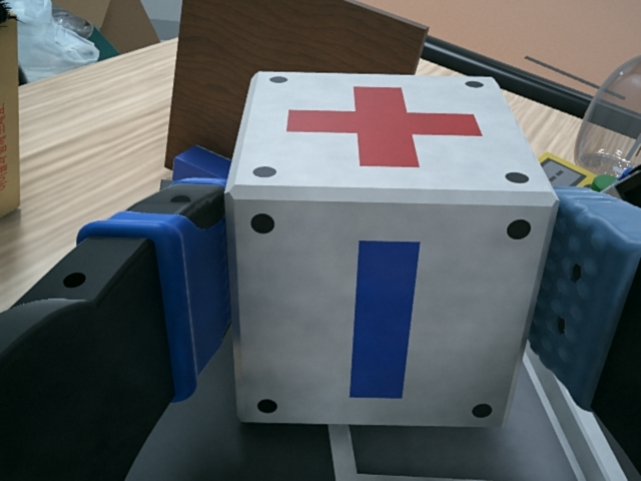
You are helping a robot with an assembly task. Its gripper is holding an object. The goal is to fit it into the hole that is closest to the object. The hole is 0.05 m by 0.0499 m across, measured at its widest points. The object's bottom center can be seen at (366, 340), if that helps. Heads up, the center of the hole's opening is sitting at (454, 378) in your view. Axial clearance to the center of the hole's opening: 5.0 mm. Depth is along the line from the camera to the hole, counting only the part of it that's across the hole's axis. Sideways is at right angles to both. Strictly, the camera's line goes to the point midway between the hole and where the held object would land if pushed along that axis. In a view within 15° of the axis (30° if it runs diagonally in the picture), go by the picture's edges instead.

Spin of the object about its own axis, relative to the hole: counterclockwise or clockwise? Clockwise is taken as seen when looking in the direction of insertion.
Clockwise
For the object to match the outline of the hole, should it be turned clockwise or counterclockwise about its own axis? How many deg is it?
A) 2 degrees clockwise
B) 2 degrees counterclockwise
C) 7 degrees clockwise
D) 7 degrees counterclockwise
D
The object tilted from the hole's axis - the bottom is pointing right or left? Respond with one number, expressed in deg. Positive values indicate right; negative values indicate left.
11
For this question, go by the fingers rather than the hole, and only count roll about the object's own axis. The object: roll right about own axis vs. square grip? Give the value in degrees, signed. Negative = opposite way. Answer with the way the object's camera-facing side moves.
1
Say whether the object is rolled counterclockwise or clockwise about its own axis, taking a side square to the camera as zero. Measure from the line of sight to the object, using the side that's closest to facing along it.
Counterclockwise
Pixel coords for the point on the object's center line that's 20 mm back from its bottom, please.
(372, 259)
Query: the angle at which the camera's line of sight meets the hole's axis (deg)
50
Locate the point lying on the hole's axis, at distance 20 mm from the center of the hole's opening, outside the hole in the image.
(486, 306)
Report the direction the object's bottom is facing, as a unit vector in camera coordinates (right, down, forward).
[-0.02, 0.84, 0.55]
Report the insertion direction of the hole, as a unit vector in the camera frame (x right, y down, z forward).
[-0.21, 0.81, 0.55]
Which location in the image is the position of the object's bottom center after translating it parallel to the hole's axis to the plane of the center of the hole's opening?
(360, 358)
